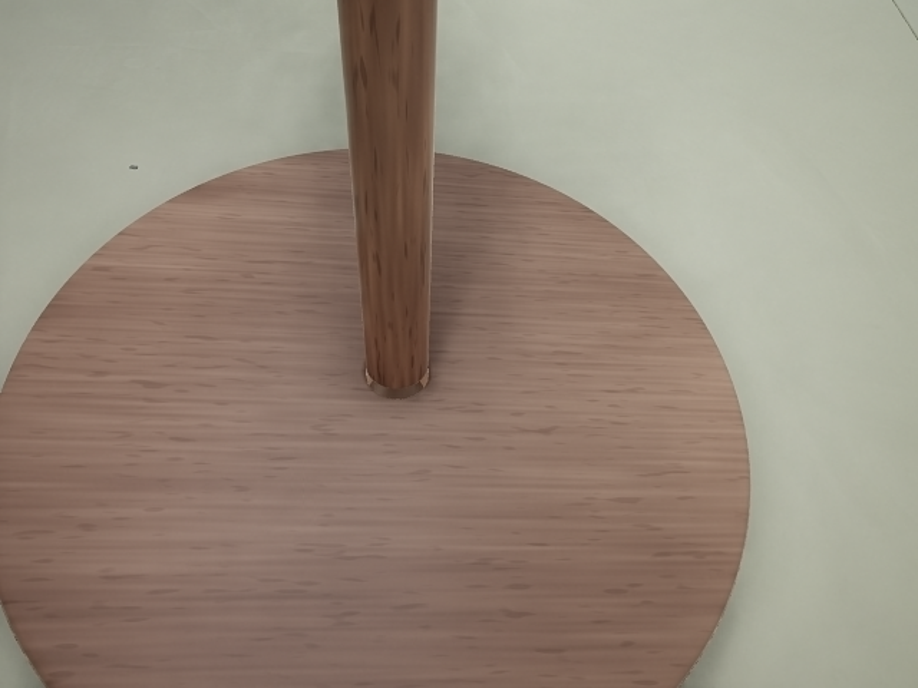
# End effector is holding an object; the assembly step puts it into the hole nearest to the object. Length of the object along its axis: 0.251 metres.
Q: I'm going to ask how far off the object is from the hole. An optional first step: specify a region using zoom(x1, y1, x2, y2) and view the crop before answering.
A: zoom(270, 190, 530, 450)
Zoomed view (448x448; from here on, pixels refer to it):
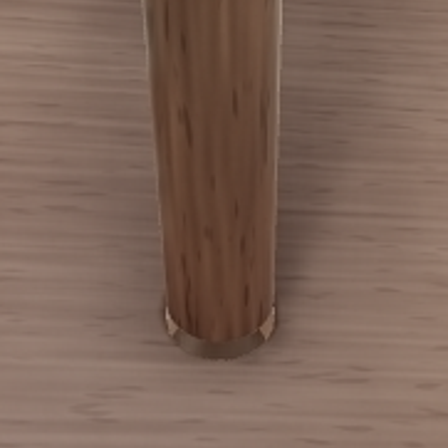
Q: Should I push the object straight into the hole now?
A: No. Swing the object's top 3° right and 10° towards the camera, pivoting on its bottom. Shift the object 1.8 mm away from the camera. Then slide it straight in.
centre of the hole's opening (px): (220, 310)
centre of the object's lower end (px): (220, 304)
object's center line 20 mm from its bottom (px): (216, 166)
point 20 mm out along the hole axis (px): (226, 203)
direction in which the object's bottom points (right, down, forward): [-0.05, 0.71, 0.70]
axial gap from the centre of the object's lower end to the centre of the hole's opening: 4.0 mm
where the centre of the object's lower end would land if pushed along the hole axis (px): (219, 323)
